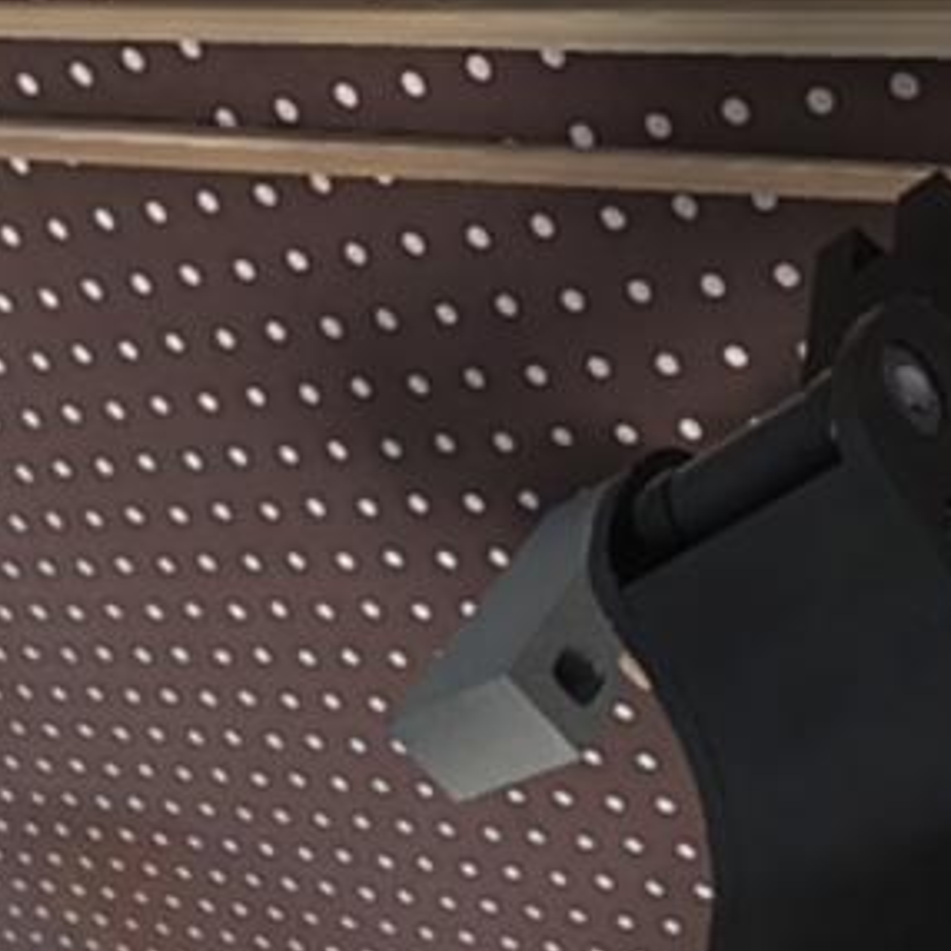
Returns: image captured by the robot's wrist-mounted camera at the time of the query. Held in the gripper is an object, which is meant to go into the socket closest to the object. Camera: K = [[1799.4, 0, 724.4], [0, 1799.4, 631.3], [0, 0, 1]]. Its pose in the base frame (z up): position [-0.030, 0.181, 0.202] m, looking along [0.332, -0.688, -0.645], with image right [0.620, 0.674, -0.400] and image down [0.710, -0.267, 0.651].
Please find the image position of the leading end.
[636, 663]
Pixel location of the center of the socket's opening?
[579, 673]
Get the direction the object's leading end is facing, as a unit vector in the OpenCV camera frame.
[-0.63, 0.25, 0.73]
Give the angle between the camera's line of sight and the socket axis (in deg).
42°
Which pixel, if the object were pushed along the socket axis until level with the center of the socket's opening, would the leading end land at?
[574, 688]
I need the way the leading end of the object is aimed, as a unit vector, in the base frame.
[0.03, -1.00, -0.05]
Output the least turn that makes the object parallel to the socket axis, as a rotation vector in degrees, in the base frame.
[-3, 0, -2]
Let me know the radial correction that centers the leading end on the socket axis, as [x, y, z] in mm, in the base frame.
[-0.6, 0.0, -2.5]
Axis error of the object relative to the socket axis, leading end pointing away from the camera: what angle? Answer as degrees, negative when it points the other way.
4
